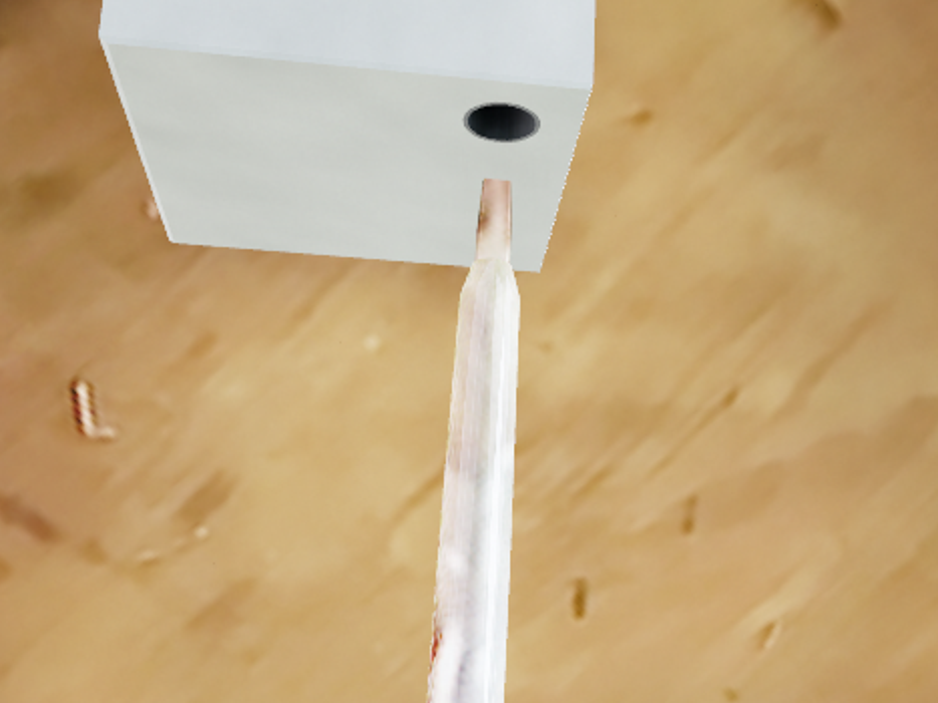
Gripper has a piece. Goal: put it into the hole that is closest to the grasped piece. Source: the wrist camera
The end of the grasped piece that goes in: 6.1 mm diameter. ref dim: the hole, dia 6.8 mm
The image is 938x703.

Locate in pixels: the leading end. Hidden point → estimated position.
(497, 180)
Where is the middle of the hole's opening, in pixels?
(501, 122)
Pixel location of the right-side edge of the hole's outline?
(536, 125)
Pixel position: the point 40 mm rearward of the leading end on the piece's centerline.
(470, 609)
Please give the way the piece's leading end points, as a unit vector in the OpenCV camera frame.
[0.04, -0.97, 0.24]
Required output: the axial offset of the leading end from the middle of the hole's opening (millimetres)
9.0 mm
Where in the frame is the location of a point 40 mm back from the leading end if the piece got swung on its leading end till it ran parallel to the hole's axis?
(477, 610)
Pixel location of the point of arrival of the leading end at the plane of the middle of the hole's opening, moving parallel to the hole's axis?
(501, 93)
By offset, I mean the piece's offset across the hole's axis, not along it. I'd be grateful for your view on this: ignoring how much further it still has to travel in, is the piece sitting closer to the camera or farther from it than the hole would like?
closer
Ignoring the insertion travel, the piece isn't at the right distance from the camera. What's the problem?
It's too close to the camera.
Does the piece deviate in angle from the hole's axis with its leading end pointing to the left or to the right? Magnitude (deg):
right, 0.9°
